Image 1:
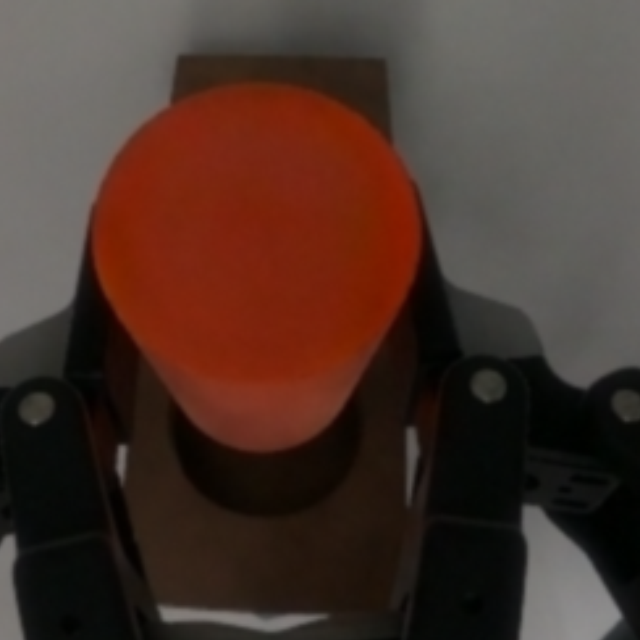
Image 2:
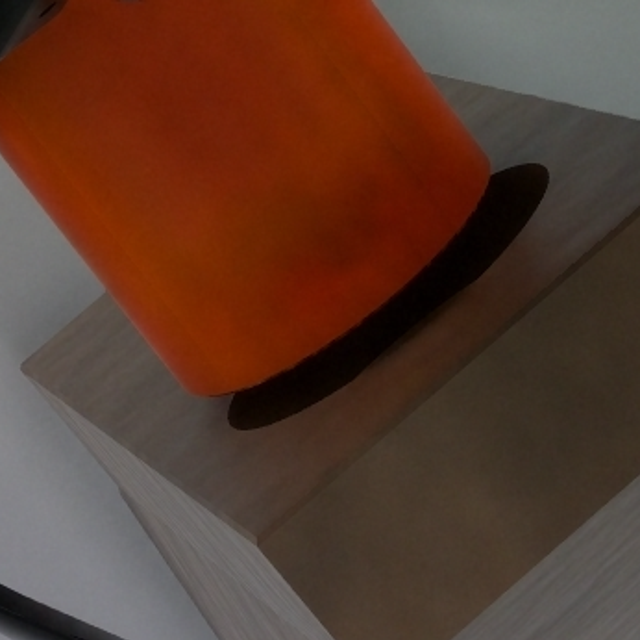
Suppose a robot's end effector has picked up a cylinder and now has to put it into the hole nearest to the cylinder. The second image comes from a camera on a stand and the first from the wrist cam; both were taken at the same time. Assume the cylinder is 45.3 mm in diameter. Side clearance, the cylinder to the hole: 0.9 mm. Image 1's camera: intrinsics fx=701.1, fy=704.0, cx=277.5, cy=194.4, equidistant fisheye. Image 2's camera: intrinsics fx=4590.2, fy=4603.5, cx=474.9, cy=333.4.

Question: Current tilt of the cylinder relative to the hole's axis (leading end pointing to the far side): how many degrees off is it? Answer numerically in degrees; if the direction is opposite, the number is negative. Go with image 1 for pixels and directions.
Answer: +4.1

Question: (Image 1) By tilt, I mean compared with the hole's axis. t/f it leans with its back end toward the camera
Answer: true

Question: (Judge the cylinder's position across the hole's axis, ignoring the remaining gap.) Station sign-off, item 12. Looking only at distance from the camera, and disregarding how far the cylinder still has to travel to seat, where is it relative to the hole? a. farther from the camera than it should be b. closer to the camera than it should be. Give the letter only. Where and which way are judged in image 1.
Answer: a

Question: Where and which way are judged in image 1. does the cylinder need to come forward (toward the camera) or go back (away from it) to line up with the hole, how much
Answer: forward, 14 mm

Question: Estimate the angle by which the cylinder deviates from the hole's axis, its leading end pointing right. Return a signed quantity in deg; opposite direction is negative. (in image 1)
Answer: -0.7
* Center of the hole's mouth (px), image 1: [265, 419]
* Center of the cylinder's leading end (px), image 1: [261, 358]
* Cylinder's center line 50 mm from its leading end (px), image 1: [259, 291]
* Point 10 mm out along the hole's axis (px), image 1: [264, 409]
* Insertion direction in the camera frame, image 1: [0.01, 0.51, 0.86]
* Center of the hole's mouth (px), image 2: [387, 295]
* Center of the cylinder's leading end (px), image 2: [336, 274]
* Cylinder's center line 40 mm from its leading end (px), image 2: [135, 10]
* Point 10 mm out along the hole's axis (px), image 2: [334, 229]
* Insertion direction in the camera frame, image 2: [0.61, 0.75, 0.25]
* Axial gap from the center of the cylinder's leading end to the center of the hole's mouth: 3 mm
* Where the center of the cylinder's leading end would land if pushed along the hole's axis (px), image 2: [350, 290]
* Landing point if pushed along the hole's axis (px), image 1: [262, 361]

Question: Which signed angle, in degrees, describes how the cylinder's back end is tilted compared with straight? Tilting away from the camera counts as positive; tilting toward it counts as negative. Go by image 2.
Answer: -3.8°

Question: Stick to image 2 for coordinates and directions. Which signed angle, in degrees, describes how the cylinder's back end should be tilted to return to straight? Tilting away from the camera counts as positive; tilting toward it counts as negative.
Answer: +3.8°
